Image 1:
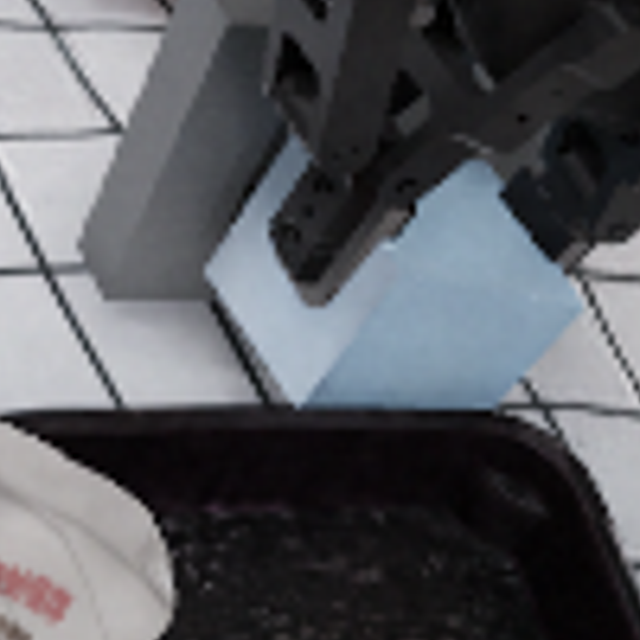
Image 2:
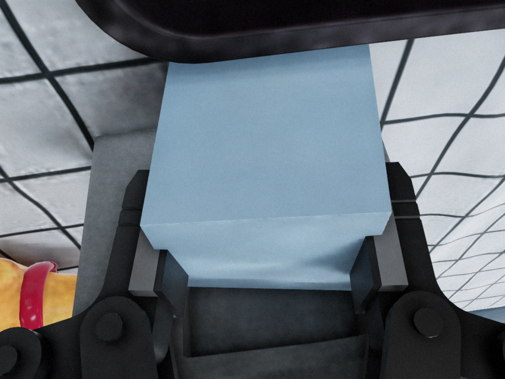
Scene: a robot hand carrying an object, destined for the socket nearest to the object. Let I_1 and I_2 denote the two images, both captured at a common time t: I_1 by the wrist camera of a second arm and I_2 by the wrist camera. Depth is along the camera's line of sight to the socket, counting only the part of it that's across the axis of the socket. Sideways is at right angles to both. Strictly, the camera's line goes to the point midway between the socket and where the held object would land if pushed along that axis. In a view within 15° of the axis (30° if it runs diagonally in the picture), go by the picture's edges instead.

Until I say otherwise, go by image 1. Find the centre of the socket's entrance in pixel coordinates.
(367,161)

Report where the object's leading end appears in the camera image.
(345,213)

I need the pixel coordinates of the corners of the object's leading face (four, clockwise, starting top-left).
(301,120), (487,161), (381,296), (204,270)

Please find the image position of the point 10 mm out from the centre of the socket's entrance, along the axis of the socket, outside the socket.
(386,192)

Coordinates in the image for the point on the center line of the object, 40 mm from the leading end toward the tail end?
(424,337)

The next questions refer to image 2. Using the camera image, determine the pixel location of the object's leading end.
(267,207)

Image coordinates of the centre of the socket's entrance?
(266,256)

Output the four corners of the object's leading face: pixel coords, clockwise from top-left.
(194,139), (343,141), (356,291), (176,286)

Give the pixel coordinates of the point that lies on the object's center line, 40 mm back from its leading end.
(267,130)

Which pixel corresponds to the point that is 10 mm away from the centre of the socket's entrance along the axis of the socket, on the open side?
(267,242)

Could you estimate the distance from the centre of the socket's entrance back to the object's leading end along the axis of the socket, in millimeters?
4.6 mm

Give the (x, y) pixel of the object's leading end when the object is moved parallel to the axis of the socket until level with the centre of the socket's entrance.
(267,214)

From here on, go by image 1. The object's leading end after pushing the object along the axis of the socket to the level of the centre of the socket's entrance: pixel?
(337,199)

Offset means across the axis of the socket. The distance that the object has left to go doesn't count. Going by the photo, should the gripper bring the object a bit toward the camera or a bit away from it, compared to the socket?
A bit toward the camera, 9.5 mm.

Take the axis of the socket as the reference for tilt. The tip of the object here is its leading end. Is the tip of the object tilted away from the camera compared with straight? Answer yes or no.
yes

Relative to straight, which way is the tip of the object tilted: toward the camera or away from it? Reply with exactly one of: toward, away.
away

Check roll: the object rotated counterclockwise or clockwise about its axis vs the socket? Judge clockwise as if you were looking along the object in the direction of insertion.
Clockwise

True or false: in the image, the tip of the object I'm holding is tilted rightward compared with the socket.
False

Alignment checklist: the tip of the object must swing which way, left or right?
right
